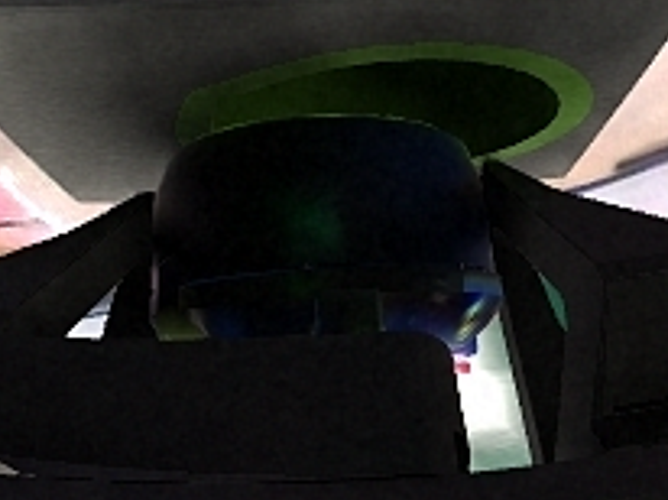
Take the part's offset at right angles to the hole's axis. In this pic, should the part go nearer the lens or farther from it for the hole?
Nearer
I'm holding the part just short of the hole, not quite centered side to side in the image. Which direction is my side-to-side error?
Leftward.
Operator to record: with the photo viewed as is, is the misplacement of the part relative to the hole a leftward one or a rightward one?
Leftward
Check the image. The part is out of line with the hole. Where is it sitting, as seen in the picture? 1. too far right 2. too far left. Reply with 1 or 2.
2
